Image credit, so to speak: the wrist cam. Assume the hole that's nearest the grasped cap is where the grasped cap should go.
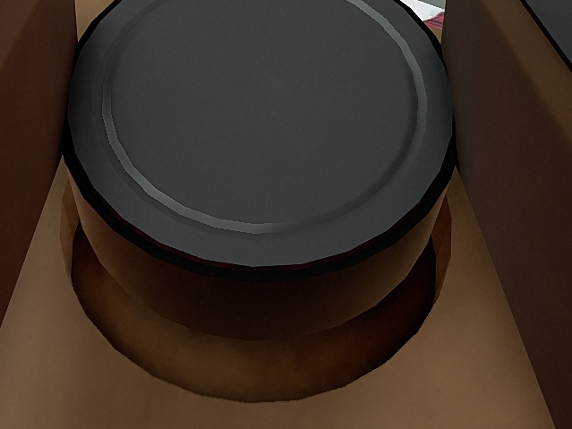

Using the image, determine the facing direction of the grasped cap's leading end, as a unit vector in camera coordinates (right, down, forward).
[-0.01, 0.60, 0.80]

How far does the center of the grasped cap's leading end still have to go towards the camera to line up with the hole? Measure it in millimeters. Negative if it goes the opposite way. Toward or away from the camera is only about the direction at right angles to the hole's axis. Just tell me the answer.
1.6

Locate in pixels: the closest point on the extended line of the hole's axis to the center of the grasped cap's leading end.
[257, 191]

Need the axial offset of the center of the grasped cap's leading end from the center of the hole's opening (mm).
3.1

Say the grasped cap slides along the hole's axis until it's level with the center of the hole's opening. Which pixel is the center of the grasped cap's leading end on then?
[255, 194]

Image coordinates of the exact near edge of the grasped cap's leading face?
[247, 347]

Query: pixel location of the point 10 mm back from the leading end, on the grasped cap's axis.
[259, 118]

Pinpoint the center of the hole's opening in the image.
[256, 208]

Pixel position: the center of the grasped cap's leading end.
[256, 177]

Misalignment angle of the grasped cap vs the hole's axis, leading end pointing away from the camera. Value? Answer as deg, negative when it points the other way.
1
